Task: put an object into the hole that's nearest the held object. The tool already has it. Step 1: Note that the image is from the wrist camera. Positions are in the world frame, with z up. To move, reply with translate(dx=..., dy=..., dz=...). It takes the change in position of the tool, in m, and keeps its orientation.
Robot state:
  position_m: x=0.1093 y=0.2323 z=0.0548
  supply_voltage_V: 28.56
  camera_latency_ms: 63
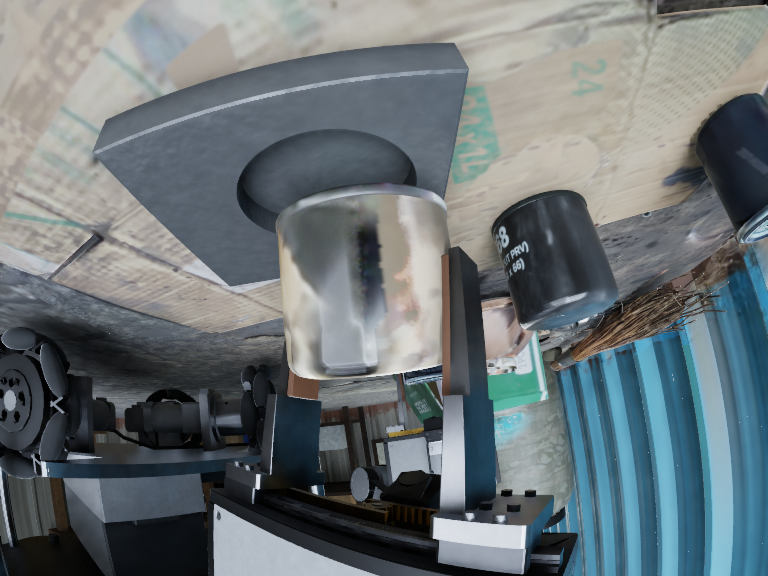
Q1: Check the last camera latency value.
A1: 63 ms

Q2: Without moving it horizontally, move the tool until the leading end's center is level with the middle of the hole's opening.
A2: translate(dx=0.0000, dy=0.0000, dz=-0.0096)

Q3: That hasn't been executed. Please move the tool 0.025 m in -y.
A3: translate(dx=0.0000, dy=-0.0250, dz=0.0000)
